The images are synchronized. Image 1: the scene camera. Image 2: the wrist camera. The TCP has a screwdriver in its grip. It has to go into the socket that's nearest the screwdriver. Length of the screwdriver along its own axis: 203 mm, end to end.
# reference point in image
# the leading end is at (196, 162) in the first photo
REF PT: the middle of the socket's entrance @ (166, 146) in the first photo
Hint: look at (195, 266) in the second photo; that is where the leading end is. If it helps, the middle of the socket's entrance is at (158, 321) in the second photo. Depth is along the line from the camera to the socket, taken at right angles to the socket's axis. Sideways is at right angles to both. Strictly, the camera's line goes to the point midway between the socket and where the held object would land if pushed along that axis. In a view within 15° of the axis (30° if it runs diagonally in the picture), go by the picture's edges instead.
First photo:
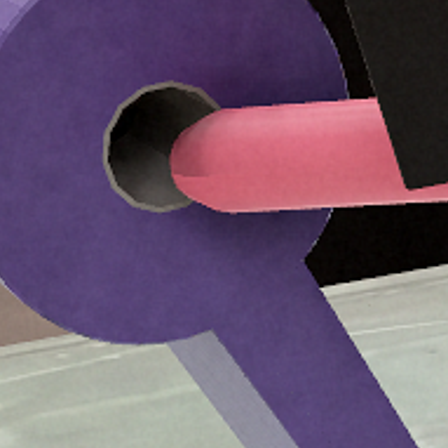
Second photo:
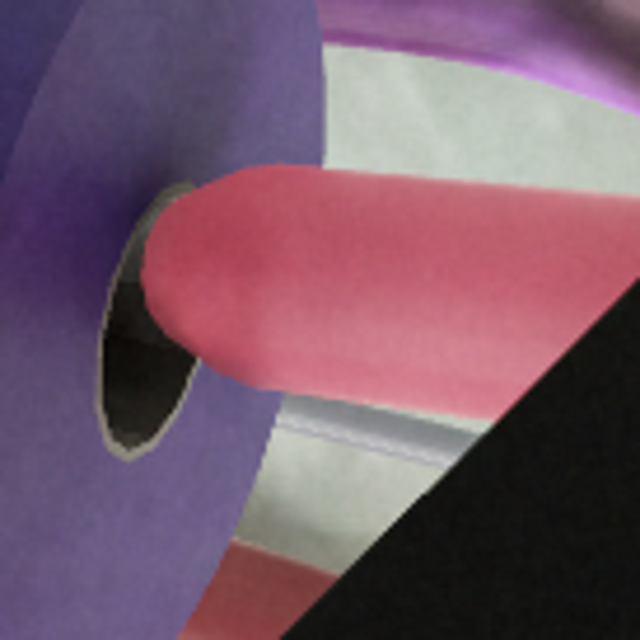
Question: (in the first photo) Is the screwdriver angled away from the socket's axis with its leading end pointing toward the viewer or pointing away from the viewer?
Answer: toward

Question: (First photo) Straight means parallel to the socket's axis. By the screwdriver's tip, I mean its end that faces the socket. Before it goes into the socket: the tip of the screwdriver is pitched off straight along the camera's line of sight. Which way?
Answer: Toward the lens

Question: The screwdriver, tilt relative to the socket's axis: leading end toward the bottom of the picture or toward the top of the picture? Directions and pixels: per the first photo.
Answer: down

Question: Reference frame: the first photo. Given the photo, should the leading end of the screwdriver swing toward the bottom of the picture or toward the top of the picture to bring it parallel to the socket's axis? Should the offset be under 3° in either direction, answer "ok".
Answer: up

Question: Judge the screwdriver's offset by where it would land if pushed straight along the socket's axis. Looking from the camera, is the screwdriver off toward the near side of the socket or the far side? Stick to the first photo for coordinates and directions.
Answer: Far side
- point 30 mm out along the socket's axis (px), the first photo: (297, 224)
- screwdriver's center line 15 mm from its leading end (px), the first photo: (302, 157)
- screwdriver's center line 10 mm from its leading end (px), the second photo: (357, 288)
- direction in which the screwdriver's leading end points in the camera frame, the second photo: [-0.71, -0.15, 0.68]
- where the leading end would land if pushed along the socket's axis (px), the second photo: (167, 260)
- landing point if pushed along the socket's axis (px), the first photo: (190, 159)
